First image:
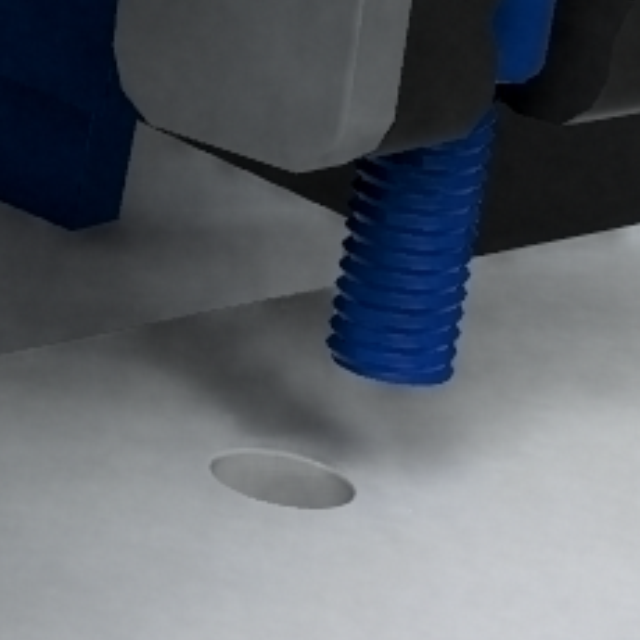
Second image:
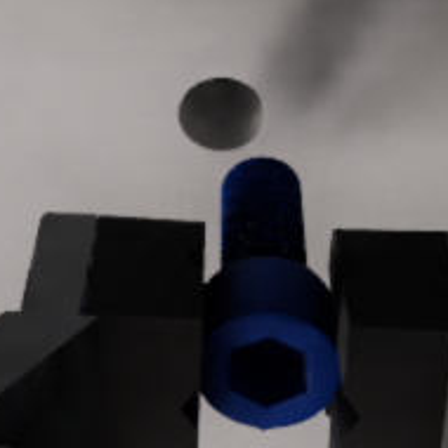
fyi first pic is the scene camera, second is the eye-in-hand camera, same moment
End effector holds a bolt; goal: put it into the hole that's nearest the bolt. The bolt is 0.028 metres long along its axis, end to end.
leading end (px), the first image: [388, 363]
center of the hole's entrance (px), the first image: [283, 477]
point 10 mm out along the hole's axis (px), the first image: [312, 329]
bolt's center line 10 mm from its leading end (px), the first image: [414, 211]
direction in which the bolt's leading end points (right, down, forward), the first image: [-0.20, 0.91, 0.36]
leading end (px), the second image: [260, 187]
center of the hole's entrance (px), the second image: [221, 114]
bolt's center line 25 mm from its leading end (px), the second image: [266, 347]
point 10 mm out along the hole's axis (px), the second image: [221, 169]
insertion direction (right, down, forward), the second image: [0.07, -0.46, 0.89]
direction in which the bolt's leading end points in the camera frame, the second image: [0.07, -0.42, 0.91]
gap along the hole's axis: 8 mm
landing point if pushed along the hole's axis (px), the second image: [259, 141]
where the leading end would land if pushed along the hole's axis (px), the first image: [363, 485]
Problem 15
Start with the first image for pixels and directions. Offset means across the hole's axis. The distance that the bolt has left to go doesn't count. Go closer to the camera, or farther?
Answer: Closer.
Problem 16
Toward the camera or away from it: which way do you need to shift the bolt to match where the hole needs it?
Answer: Toward
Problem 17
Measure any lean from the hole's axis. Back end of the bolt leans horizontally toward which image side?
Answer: Left
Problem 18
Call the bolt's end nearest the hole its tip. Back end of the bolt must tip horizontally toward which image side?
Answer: Right
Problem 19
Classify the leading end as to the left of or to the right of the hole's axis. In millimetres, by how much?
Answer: right, 5 mm
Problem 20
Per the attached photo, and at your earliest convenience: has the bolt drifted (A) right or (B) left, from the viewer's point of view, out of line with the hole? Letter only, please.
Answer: A
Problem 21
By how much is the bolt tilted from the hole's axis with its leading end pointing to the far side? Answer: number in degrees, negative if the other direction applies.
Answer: -1.6
